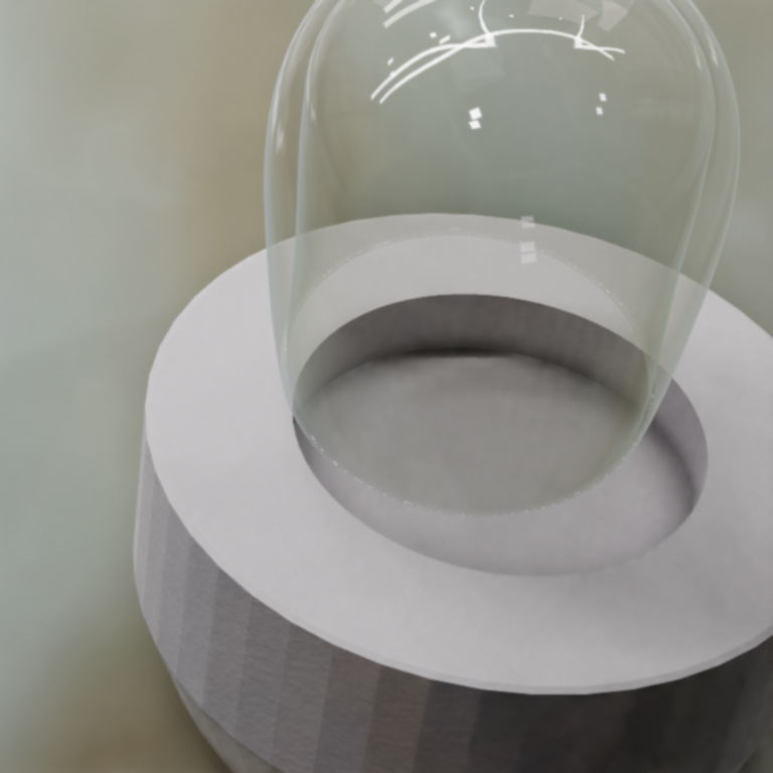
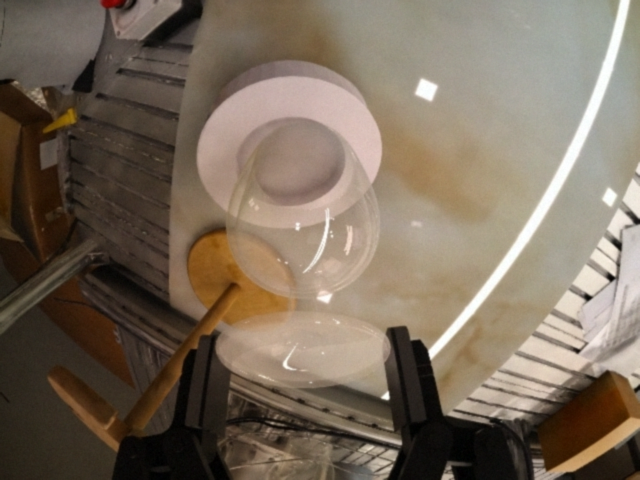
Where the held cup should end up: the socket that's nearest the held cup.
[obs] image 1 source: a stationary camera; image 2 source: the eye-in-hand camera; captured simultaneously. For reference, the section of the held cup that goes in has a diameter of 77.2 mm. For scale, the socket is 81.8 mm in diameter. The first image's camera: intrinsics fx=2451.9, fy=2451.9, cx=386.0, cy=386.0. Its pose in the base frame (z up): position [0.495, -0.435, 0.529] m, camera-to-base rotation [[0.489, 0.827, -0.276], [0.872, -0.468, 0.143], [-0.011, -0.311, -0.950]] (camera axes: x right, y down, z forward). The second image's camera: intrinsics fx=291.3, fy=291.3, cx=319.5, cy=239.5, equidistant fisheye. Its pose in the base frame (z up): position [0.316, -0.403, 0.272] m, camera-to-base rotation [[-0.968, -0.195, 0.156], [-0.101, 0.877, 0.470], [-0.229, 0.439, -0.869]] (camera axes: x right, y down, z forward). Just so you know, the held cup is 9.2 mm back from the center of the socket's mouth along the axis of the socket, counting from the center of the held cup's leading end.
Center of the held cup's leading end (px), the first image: (467, 368)
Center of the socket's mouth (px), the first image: (501, 426)
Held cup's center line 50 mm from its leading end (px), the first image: (496, 187)
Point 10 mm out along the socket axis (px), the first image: (509, 387)
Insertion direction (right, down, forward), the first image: [-0.13, 0.75, 0.65]
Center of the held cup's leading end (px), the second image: (303, 169)
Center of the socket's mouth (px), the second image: (290, 166)
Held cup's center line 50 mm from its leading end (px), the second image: (303, 212)
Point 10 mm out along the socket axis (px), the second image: (291, 174)
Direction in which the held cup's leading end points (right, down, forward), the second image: [-0.04, -0.69, 0.73]
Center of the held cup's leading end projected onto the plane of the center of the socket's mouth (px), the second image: (302, 161)
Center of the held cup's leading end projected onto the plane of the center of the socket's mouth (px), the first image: (461, 404)

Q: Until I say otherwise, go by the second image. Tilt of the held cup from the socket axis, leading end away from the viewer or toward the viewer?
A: Away

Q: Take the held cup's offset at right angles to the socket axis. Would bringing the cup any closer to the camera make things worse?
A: Yes

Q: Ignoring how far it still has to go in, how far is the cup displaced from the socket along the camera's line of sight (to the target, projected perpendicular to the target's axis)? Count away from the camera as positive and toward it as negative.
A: -2.6 mm

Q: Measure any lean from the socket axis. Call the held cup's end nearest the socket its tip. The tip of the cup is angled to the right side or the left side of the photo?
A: It is angled to the right side.

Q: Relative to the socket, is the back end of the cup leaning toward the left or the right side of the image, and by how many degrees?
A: Toward the left side, 5 degrees

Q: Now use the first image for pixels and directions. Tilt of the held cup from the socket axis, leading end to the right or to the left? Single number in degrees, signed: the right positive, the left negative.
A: 1
